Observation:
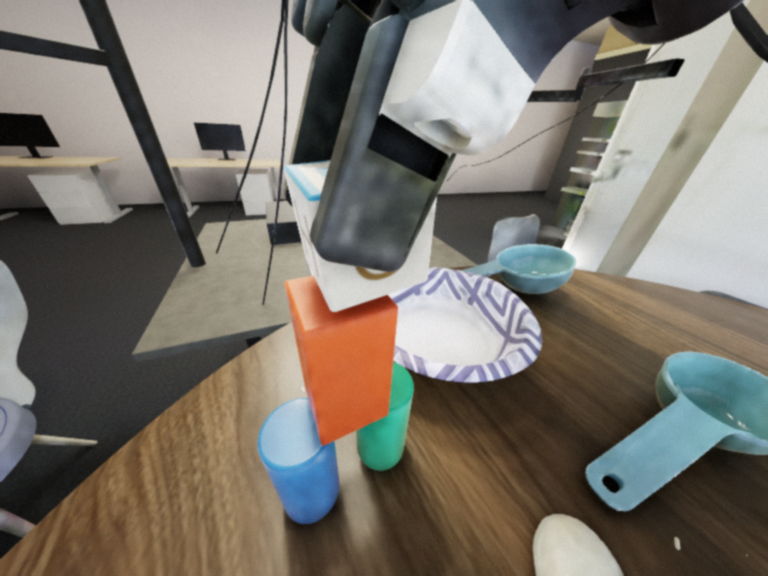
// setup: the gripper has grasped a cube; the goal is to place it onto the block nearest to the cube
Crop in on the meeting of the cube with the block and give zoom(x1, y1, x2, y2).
zoom(220, 150, 520, 450)
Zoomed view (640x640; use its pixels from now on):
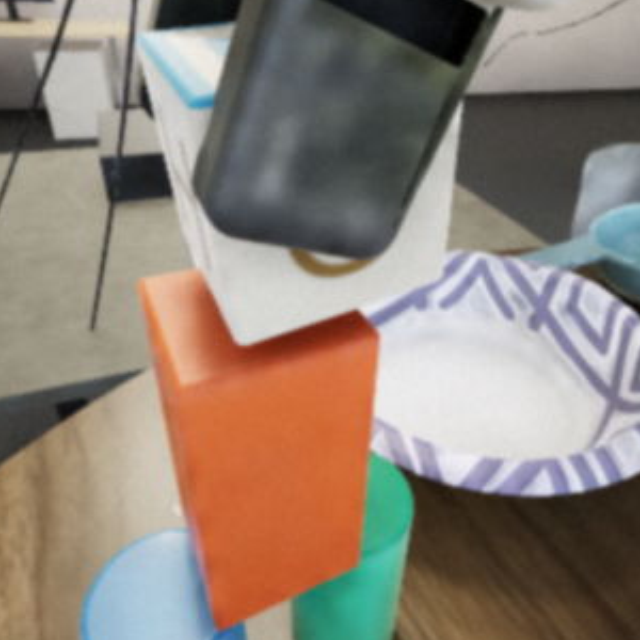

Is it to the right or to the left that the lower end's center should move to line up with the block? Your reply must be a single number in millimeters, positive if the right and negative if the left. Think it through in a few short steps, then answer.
Lower end at (305, 257), block at (252, 303)
Gap along the axis ≈ 6.2 mm
Pushed straight on, it lands at (305, 291)
Its miss has a component of 53.7 px to the right
Scale that way ≈ 6.47 px/mm
Offset = 53.7 / 6.47 = 8.3 mm
Final answer: -8.3

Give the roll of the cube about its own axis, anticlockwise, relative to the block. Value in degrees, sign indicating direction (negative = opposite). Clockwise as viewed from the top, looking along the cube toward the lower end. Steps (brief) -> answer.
Across its lower end, its midline runs from (206, 285) to (392, 232)
Matched to the block, that would run from (207, 286) to (391, 232)
So it's rolled about 1° clockwise
Final answer: -1

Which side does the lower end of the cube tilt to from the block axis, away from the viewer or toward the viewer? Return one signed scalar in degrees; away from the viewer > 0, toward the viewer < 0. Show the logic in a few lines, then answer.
If it were straight, the cube would be seen about 61° from end-on
It's seen about 56° from end-on
Its top leans 61 - 56 = 5° toward the viewer, so its lower end points away from the viewer
Final answer: 5

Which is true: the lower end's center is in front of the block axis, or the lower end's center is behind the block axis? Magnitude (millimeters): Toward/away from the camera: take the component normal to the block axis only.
behind, 2.8 mm

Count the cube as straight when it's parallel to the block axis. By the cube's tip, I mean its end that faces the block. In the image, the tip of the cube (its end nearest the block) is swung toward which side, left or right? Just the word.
right

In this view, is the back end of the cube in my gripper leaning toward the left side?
Yes

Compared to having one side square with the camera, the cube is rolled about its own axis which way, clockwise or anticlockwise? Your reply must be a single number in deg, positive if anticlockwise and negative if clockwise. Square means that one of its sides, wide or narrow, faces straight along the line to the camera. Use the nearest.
20
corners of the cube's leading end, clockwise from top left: (183, 235), (350, 193), (446, 282), (238, 353)
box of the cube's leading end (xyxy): [183, 193, 446, 353]
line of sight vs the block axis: 56 deg
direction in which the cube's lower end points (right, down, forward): [0.02, 0.78, 0.62]
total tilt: 7 deg
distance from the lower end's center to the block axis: 8.8 mm
